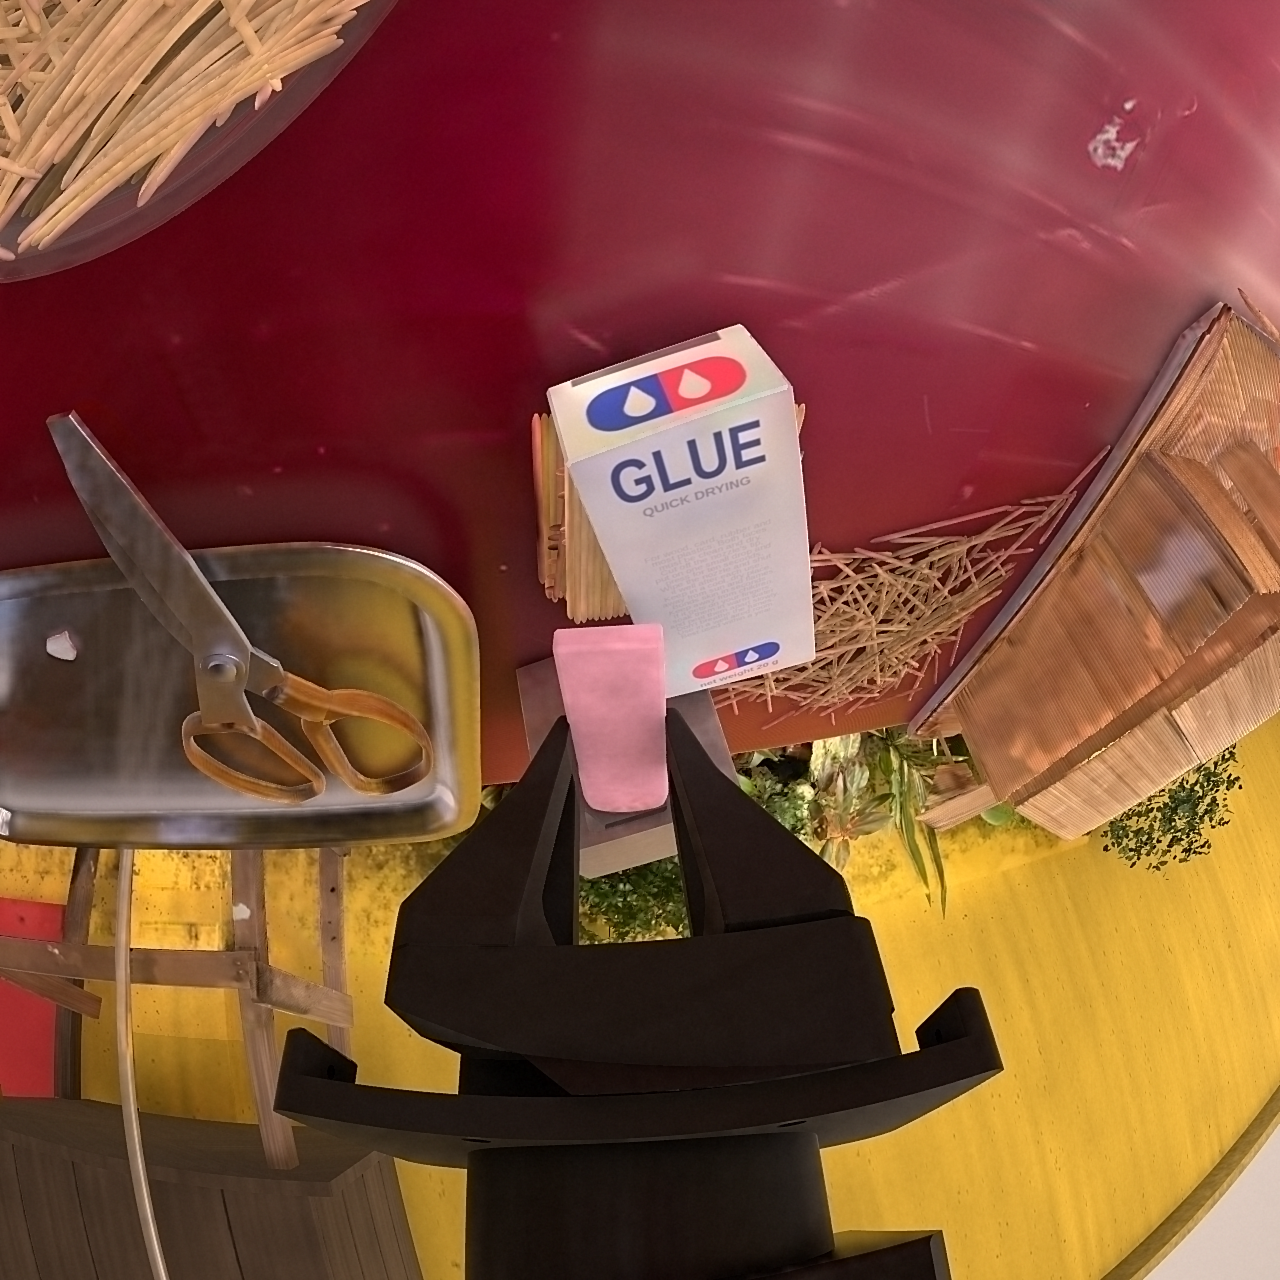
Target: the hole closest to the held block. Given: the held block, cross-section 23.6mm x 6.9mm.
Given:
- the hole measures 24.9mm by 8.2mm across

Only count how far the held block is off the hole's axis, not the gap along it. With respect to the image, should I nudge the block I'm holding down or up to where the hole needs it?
down
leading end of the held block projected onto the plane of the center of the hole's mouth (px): (631, 807)

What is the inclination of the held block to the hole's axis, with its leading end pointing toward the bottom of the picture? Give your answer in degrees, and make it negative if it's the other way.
+16.8

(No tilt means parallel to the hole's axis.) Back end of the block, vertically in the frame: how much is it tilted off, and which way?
16.8°, up
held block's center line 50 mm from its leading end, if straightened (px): (569, 744)
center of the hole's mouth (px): (625, 809)
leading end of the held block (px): (627, 803)
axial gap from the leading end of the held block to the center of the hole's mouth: 4.2 mm
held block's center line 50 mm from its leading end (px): (613, 687)

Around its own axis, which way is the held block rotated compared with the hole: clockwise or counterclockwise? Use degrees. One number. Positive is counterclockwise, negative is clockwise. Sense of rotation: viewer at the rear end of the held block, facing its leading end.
-9.4

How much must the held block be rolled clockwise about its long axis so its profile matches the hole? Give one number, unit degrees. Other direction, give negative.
-9.4
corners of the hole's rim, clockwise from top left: (583, 808), (661, 784), (668, 810), (589, 833)

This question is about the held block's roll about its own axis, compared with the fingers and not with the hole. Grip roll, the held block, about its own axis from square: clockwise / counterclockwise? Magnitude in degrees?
clockwise, 1.7°
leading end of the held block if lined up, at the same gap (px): (621, 806)

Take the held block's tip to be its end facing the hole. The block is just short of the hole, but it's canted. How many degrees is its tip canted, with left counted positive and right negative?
+10.4°
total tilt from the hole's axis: 19.9°
